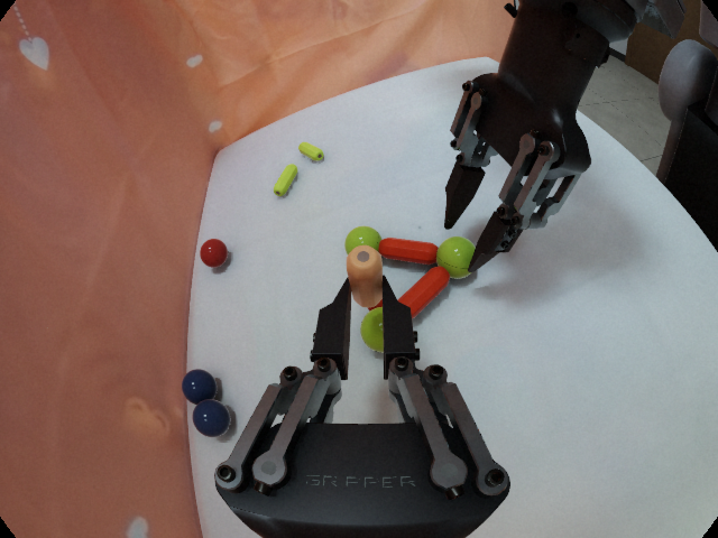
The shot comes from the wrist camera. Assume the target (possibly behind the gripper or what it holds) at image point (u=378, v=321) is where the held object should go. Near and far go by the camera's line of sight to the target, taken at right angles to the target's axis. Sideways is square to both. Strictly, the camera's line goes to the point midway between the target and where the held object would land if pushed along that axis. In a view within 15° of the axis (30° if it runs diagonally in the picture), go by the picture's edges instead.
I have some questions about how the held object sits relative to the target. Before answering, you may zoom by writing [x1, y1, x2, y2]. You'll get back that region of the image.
[320, 250, 440, 370]
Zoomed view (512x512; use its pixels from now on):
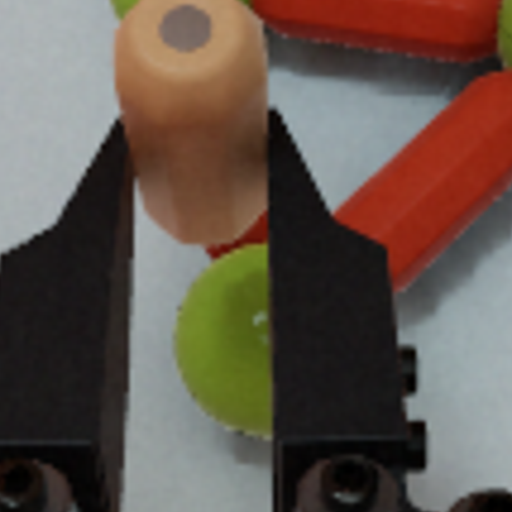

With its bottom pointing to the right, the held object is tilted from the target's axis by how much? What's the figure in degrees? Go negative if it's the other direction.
-8

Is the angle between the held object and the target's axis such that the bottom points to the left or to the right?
Left

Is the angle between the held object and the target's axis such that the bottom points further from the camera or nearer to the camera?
Further

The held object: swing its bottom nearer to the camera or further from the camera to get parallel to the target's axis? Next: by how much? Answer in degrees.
Nearer, 10 degrees

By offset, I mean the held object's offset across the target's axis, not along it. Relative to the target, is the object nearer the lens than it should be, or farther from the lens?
Farther

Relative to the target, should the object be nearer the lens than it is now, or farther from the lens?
Nearer

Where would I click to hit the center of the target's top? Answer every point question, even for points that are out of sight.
[249, 304]

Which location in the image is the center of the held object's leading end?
[214, 264]

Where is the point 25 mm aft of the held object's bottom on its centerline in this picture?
[207, 207]

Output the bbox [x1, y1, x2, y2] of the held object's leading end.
[126, 184, 302, 349]

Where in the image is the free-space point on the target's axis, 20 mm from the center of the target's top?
[220, 254]

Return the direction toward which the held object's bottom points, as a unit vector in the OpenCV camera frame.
[0.08, 0.47, 0.88]

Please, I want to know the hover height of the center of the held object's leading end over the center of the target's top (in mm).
3.1 mm

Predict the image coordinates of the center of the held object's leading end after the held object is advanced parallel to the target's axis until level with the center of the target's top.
[218, 272]
